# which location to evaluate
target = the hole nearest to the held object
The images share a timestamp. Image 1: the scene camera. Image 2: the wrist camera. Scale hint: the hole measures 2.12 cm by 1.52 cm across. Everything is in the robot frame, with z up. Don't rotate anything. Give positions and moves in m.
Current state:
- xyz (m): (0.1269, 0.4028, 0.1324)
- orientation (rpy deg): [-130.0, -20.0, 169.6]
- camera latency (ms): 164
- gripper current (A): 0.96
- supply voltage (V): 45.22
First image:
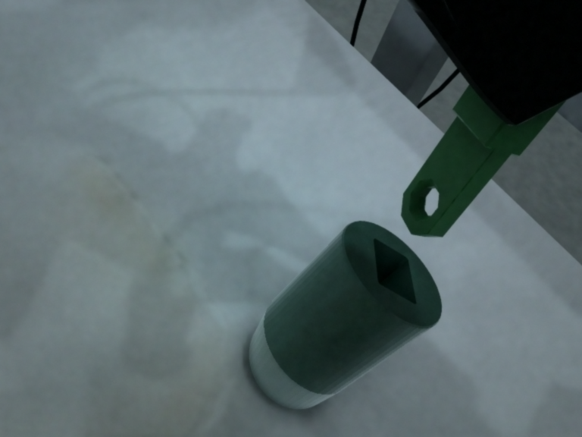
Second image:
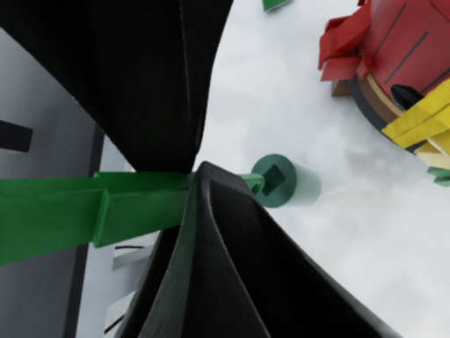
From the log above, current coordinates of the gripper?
(0.1269, 0.4028, 0.1324)
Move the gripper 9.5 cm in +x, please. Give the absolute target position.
(0.2219, 0.4028, 0.1324)
